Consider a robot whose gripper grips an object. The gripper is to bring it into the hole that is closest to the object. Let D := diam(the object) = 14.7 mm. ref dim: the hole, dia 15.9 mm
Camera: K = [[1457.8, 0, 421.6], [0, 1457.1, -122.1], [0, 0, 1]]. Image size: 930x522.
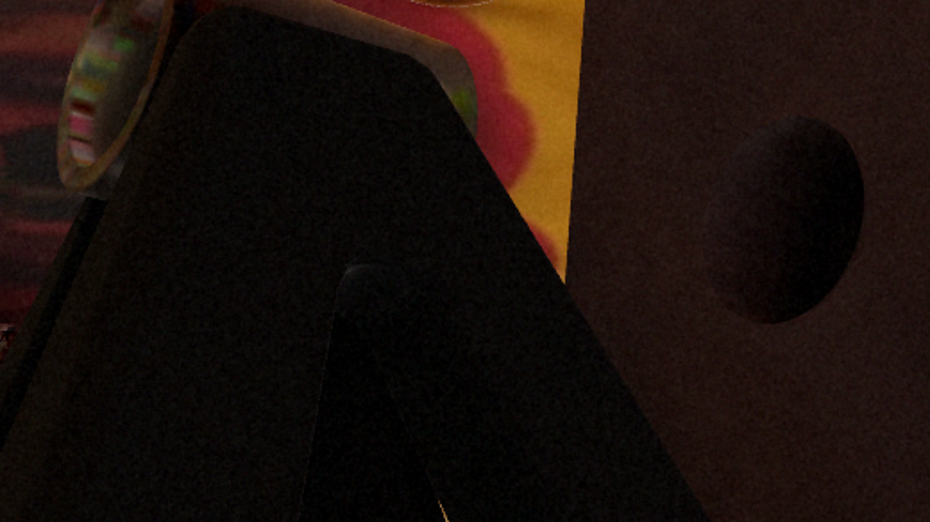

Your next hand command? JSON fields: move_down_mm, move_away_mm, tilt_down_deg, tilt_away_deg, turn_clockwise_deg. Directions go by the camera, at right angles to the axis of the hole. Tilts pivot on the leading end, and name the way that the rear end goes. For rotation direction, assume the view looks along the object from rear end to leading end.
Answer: {"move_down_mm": -5.7, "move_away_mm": 3.6, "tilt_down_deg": -3, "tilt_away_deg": 0, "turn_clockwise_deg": 0}
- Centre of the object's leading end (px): [408, 155]
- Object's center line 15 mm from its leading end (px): [192, 87]
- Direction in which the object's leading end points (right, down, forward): [0.82, 0.35, 0.45]

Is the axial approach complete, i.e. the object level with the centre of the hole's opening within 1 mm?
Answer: No
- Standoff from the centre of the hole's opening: 3.4 cm
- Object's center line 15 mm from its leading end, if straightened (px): [198, 73]
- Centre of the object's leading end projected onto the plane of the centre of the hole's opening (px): [785, 304]
